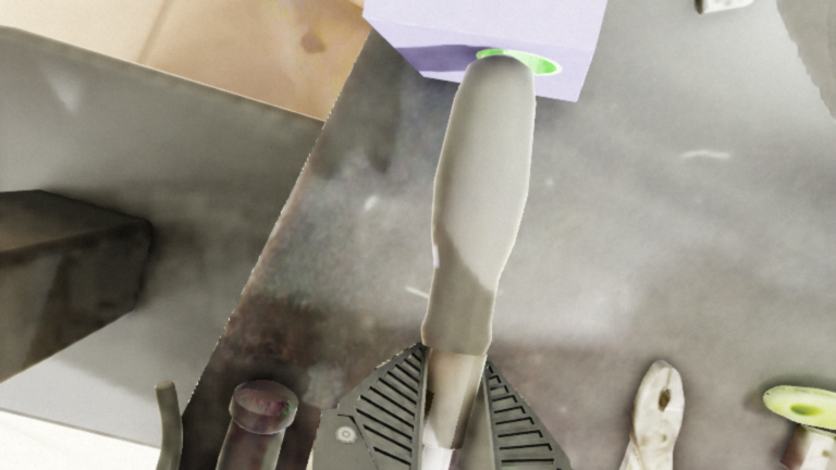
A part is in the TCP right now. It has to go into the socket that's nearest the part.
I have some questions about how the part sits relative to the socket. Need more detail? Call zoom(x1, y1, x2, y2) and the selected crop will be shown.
zoom(330, 0, 690, 360)
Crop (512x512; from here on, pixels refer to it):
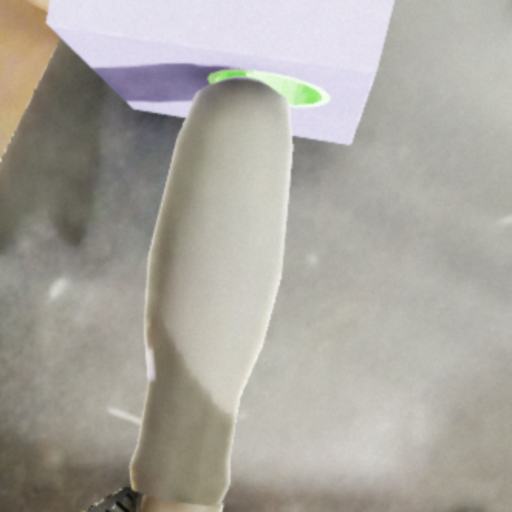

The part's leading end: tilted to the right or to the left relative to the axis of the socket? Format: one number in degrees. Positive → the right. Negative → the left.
-1

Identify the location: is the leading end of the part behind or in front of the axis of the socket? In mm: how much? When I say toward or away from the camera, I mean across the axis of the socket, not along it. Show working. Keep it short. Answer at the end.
Leading end at (246, 88), socket at (268, 89)
Gap along the axis ≈ 2.2 mm
Pushed straight in, it lands at (248, 79)
Its miss has a component of 6.0 px toward the viewer
Scale that way ≈ 0.97 px/mm
Offset = 6.0 / 0.97 = 6.2 mm
Answer: in front, 6.2 mm

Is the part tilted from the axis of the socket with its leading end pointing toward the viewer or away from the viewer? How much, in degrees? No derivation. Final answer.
away, 13°

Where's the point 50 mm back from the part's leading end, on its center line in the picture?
(208, 273)

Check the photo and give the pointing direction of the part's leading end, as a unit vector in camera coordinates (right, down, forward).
[0.21, -0.97, 0.10]

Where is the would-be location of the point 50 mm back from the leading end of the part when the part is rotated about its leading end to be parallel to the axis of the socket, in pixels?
(203, 276)

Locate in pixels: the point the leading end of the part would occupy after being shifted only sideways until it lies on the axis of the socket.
(266, 97)
